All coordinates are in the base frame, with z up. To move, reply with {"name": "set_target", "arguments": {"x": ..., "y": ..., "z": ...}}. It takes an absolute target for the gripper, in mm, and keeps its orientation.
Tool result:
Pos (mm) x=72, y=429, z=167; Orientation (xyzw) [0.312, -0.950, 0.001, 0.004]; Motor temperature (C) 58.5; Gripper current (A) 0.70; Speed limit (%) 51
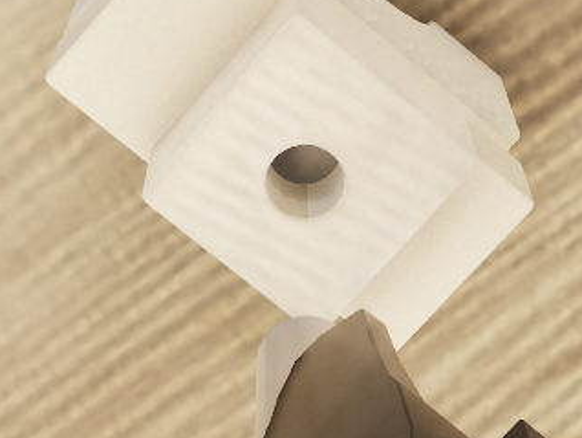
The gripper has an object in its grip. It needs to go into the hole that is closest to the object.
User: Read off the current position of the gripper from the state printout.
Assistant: x=72, y=429, z=167
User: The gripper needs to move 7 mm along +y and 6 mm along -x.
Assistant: {"name": "set_target", "arguments": {"x": 66, "y": 436, "z": 167}}
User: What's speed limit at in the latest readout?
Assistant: 51%
